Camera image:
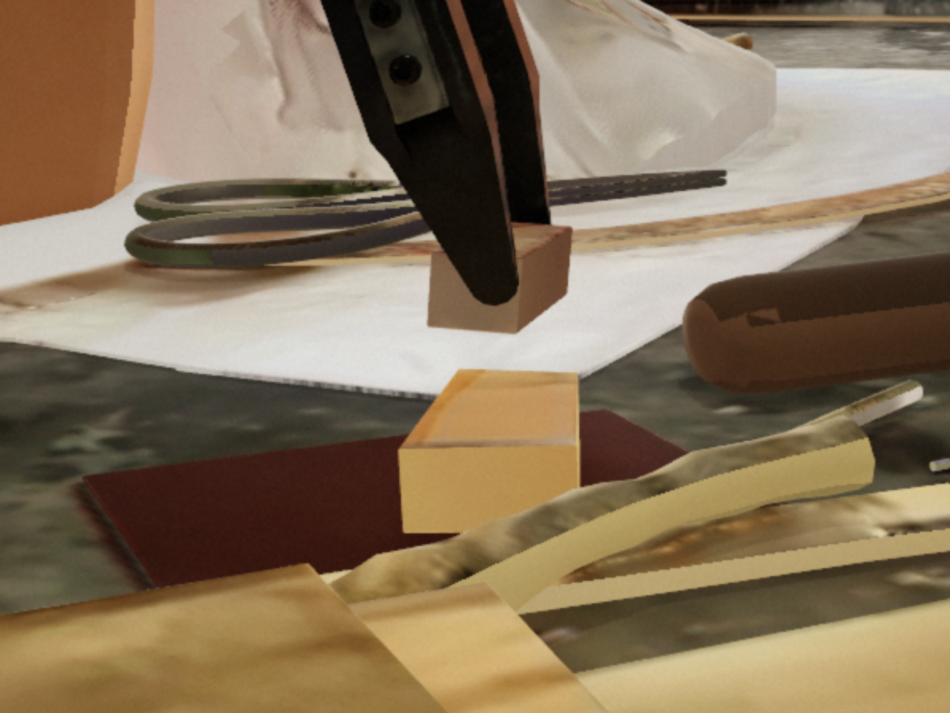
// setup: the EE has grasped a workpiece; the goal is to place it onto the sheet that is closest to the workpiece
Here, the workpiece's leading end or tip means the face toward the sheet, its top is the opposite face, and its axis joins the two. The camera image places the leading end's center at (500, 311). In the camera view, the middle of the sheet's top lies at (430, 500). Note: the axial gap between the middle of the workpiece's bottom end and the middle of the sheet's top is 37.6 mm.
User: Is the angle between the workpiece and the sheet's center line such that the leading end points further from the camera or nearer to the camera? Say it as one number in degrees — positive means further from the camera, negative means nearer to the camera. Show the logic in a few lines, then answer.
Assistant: Leading end at (500, 311)
10 mm back along its center line: (503, 258)
If it were straight, that would be at (498, 258)
The difference has a component of 0.6 px further from the camera
At about 1.21 px/mm, that's 0.6 / 1.21 = 0.5 mm
Its top leans asin(0.5 / 10) = 3° that way, so its leading end points nearer to the camera
Answer: -3

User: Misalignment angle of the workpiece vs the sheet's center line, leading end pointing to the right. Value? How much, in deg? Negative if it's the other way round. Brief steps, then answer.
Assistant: Leading end at (500, 311)
10 mm back along its center line: (503, 258)
If it were straight, that would be at (498, 258)
The difference has a component of 6.0 px to the right
At about 5.44 px/mm, that's 6.0 / 5.44 = 1.1 mm
Its top leans asin(1.1 / 10) = 6° that way, so its leading end points to the left
Answer: -6

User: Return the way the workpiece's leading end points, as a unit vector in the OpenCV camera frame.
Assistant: [-0.05, 0.96, 0.27]

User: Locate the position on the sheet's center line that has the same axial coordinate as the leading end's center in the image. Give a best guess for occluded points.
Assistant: (420, 311)

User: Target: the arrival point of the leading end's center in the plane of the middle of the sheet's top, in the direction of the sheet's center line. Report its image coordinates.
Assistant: (507, 501)
